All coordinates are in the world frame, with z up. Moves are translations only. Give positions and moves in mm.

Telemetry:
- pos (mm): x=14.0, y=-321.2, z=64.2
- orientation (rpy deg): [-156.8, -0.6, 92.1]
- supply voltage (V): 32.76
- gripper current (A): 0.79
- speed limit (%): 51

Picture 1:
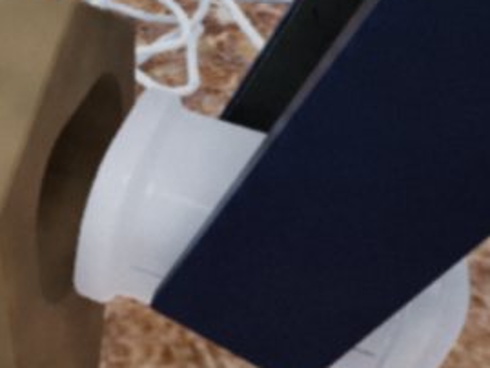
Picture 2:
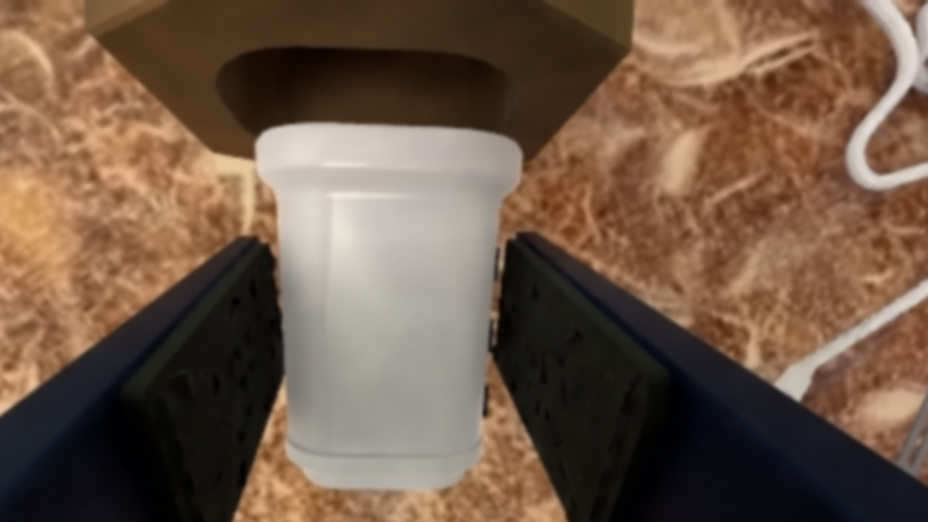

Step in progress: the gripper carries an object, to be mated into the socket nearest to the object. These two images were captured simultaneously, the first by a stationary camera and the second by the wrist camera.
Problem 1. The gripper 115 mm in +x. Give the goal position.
x=129.0, y=-321.2, z=64.2
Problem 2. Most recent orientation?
[-156.8, -0.6, 92.1]
